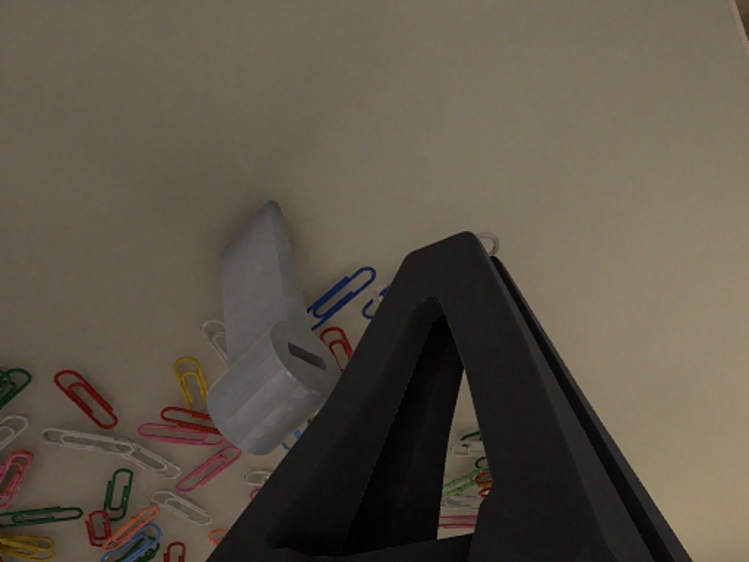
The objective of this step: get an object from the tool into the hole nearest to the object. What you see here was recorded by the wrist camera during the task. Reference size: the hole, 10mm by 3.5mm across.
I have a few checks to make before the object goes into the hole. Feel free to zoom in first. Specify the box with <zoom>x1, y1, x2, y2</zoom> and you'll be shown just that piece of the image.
<zoom>240, 240, 420, 420</zoom>
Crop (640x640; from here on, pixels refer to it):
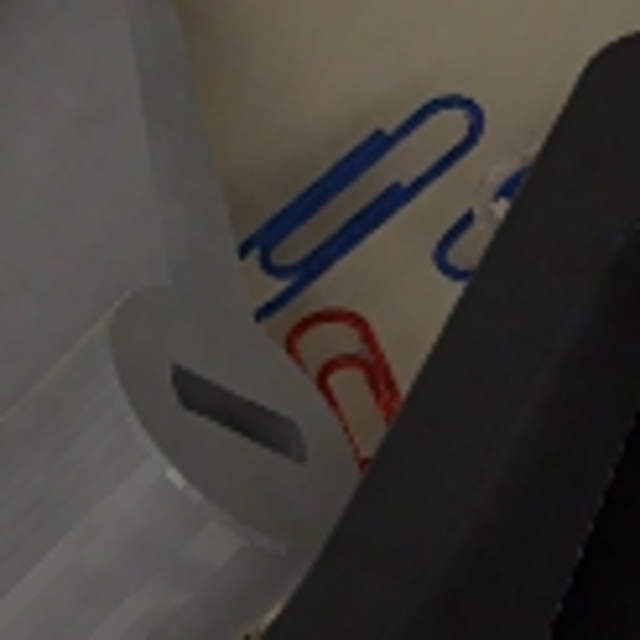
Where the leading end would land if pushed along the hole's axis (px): (277, 431)
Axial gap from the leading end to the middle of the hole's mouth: 17.9 mm
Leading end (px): (486, 234)
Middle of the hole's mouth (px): (240, 414)
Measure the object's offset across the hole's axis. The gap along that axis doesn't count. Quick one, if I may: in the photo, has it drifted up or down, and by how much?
Down, 2.1 mm
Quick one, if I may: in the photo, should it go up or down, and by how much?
Up, 2.1 mm
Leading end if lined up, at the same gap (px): (450, 215)
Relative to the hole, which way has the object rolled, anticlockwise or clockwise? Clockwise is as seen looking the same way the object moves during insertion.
Clockwise
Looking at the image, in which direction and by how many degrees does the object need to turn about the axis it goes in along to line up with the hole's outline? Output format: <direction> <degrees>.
counterclockwise 7.9
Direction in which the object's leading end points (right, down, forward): [-0.80, 0.48, 0.36]
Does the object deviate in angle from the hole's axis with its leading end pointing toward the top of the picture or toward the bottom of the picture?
Up
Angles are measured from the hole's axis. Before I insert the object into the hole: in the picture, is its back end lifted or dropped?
Dropped
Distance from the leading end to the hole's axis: 2.8 mm
